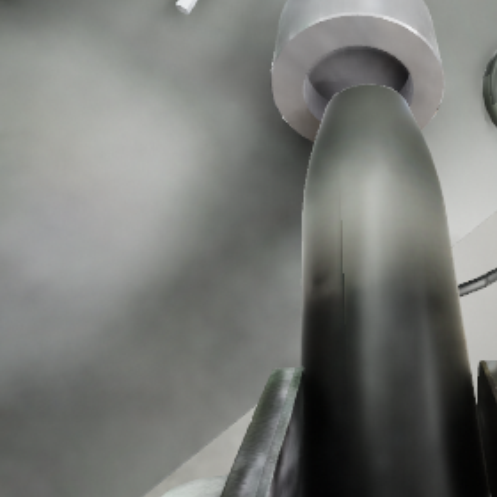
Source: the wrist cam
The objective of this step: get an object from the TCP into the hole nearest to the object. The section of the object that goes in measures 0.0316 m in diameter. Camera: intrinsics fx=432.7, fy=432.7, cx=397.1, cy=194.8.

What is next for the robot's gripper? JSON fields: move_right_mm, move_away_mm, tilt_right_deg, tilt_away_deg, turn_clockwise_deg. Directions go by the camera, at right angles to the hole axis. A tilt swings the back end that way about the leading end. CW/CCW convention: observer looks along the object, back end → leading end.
{"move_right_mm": -2.2, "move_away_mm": -3.3, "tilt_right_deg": -1, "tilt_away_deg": -11, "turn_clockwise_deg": 0}

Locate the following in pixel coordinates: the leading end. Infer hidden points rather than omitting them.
(366, 108)

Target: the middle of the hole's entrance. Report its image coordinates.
(359, 94)

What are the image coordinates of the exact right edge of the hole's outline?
(414, 92)

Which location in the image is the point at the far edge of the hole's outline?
(361, 133)

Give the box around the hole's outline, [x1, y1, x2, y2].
[303, 46, 414, 133]

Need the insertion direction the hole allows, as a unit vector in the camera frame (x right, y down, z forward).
[-0.08, -0.79, 0.60]

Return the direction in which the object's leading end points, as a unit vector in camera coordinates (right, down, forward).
[-0.09, -0.89, 0.44]

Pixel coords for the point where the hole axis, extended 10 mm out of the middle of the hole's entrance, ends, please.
(360, 116)

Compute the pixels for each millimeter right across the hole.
3.3

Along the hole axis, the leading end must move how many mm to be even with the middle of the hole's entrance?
2.7 mm

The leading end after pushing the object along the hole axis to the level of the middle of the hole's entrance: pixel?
(366, 102)

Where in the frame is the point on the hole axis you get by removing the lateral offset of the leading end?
(359, 99)

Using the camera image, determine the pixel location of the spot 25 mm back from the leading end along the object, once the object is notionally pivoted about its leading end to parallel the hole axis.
(369, 169)
